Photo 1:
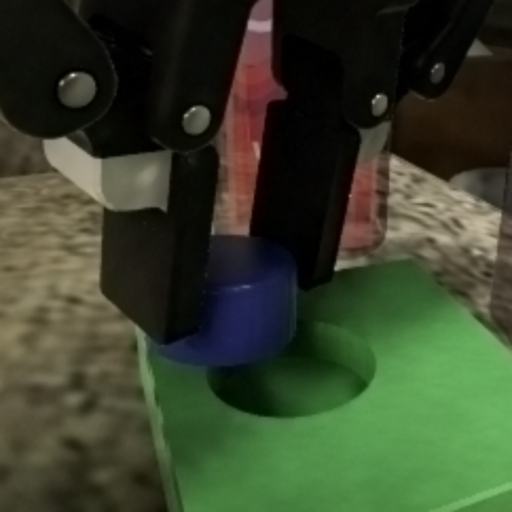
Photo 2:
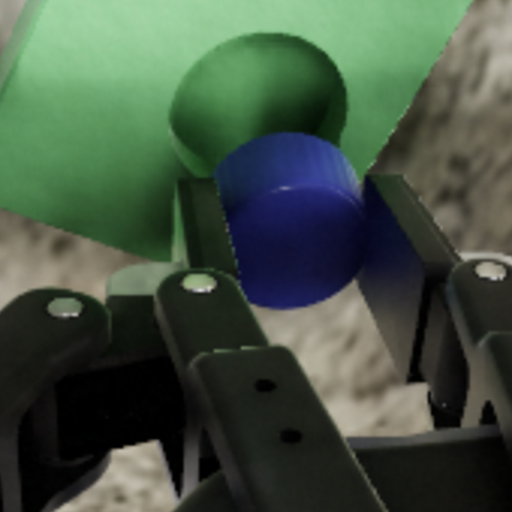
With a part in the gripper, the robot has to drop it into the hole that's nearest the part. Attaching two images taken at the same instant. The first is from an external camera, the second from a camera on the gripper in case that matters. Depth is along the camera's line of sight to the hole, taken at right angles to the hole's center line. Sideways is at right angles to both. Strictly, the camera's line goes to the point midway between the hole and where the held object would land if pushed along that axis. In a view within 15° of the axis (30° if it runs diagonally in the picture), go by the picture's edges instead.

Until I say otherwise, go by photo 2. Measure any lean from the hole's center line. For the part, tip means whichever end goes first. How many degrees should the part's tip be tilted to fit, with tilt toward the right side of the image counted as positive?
-4°

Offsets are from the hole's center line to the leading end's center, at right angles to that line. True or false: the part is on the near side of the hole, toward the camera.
False
